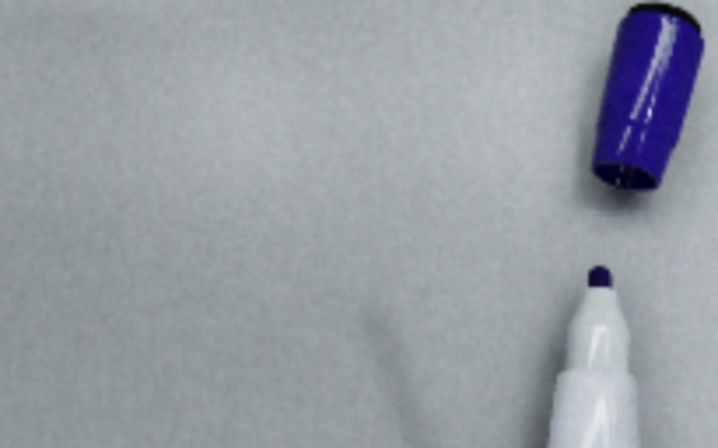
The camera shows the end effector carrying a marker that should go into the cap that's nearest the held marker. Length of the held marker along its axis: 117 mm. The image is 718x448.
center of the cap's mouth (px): (625, 177)
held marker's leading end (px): (599, 267)
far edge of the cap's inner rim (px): (622, 187)
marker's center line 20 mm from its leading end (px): (595, 366)
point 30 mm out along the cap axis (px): (588, 321)
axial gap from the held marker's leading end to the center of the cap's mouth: 19.5 mm
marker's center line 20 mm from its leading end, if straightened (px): (574, 365)
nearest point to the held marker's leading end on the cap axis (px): (601, 270)
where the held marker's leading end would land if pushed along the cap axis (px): (623, 173)
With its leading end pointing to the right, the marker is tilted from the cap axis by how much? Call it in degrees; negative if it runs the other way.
-11.7
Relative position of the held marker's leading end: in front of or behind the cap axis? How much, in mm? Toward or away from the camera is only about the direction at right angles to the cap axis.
in front, 2.0 mm
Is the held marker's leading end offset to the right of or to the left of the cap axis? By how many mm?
left, 0.5 mm
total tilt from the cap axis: 12.7 degrees
